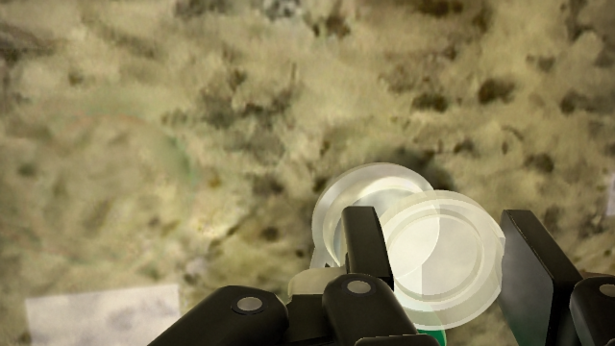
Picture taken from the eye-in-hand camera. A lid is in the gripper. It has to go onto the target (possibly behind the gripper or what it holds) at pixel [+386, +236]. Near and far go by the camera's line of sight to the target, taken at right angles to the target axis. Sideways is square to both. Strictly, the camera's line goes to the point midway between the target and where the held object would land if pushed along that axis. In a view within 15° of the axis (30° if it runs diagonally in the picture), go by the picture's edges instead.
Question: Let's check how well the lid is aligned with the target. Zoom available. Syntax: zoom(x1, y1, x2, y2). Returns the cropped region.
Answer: zoom(270, 6, 610, 346)
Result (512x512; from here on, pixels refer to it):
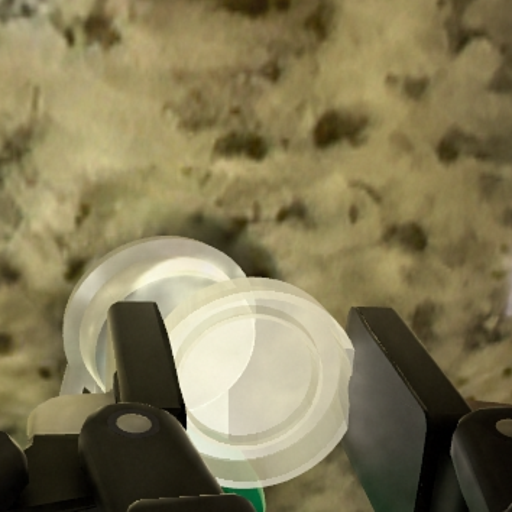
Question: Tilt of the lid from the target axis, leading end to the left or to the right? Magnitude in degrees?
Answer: right, 7 degrees
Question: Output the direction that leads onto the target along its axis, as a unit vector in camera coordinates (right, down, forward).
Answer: [-0.21, -0.36, 0.91]
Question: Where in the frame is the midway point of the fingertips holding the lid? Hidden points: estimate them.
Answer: (245, 360)
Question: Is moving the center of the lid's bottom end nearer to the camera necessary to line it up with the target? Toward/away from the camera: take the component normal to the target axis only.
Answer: yes
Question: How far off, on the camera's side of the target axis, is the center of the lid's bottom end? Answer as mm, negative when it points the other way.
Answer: -7.1
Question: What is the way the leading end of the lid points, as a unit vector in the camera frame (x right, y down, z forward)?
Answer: [-0.03, -0.33, 0.94]
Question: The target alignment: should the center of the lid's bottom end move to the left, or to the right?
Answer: left
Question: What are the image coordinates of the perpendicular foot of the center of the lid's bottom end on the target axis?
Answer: (187, 364)
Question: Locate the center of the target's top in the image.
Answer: (174, 347)
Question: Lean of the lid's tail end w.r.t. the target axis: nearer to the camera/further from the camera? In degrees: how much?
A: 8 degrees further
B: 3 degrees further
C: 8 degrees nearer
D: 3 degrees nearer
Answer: C
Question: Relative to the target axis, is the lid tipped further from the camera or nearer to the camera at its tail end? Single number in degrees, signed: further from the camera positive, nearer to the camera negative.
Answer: -8
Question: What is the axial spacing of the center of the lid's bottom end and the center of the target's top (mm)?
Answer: 6.1 mm
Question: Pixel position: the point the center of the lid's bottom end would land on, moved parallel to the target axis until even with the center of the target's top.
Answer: (230, 354)
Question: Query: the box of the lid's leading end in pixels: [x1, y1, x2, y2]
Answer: [143, 276, 344, 461]
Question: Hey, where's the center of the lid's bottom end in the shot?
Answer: (244, 371)
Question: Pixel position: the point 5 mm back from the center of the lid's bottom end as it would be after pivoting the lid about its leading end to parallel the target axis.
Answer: (256, 387)
